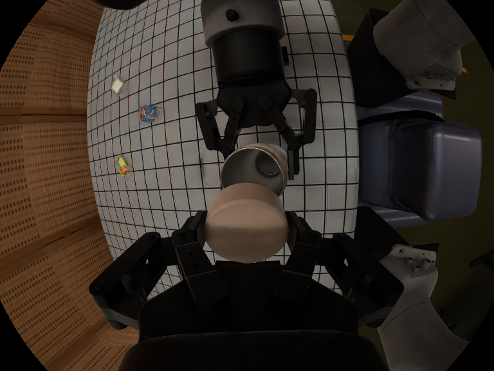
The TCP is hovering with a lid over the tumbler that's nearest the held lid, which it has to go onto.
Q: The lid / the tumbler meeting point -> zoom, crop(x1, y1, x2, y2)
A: crop(160, 70, 360, 270)
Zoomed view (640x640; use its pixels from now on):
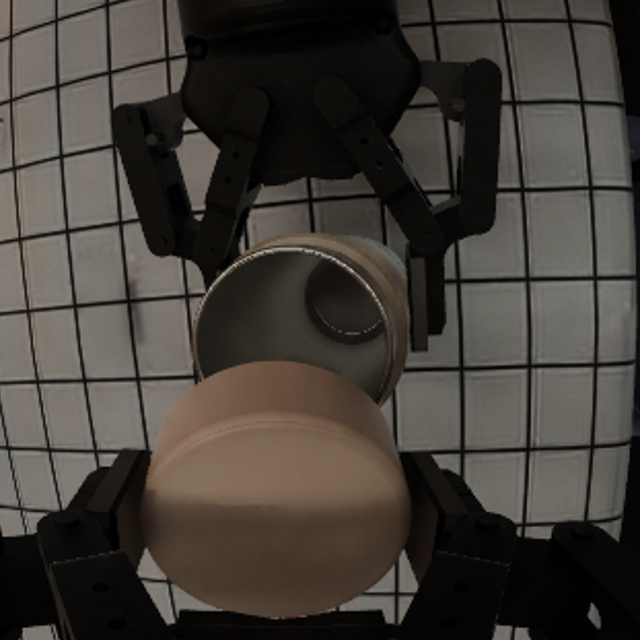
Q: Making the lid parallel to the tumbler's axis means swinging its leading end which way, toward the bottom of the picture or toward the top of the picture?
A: down
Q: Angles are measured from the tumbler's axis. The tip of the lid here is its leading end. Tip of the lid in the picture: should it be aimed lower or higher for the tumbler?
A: lower
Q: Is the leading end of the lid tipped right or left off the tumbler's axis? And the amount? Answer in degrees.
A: left, 13 deg
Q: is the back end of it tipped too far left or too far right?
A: right
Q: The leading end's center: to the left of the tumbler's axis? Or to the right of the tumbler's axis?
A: left
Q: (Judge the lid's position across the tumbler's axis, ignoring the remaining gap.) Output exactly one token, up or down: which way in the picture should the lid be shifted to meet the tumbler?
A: up
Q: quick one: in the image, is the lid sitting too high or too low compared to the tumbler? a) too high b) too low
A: b
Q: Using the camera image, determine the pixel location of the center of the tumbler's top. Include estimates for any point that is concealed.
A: [288, 350]
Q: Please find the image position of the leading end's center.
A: [275, 467]
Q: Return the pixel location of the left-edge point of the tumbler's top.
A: [190, 346]
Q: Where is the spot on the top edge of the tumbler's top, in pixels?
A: [289, 243]
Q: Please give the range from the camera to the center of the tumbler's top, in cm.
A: 16.2 cm
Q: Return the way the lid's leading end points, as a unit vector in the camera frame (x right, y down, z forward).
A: [-0.01, -0.47, 0.89]
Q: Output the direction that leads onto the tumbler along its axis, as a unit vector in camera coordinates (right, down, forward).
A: [0.23, -0.21, 0.95]
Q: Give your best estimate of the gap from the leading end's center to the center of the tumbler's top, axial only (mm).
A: 12 mm
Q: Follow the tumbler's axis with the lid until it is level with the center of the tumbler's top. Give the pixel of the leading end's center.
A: [284, 452]
